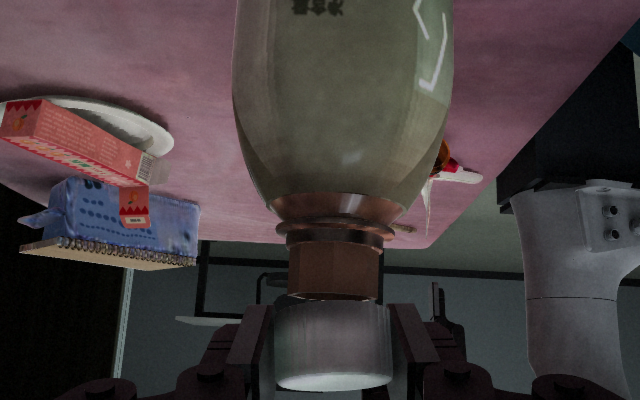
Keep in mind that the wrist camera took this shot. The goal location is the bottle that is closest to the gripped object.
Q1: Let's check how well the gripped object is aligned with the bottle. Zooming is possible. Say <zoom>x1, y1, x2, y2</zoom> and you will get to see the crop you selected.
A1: <zoom>260, 210, 450, 400</zoom>
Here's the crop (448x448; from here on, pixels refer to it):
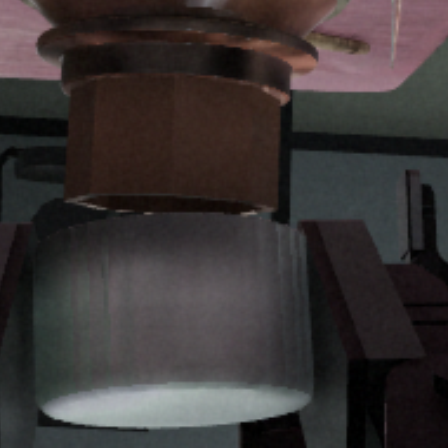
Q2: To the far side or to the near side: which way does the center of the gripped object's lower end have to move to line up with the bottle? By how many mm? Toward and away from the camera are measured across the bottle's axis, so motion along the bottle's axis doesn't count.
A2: Hard to tell from this view: somewhere between 3 mm to the far side and 14 mm to the far side. I'd look again from closer, or from another side.
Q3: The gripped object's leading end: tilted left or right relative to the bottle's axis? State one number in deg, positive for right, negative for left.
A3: -4.8
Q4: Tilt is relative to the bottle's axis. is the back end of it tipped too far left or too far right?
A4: right
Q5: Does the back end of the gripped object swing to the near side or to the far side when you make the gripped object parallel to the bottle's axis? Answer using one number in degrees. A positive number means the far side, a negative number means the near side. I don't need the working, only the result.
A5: 10.3
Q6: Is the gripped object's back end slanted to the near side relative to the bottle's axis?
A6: Yes
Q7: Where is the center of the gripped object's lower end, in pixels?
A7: (170, 248)
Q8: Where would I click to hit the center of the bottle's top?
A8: (170, 205)
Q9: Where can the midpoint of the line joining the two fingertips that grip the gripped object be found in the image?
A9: (168, 331)
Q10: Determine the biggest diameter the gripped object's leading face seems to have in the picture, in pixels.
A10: 274
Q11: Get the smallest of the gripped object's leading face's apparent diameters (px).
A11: 69
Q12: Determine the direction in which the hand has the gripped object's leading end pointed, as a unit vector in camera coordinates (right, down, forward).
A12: [-0.03, -0.91, 0.42]
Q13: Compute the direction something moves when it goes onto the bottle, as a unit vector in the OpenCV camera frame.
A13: [0.05, -0.97, 0.25]
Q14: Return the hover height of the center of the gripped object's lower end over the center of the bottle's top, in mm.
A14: 5
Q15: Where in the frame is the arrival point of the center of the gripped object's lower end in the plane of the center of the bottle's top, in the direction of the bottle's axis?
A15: (172, 199)
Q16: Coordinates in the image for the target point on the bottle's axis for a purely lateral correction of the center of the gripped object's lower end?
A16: (168, 253)
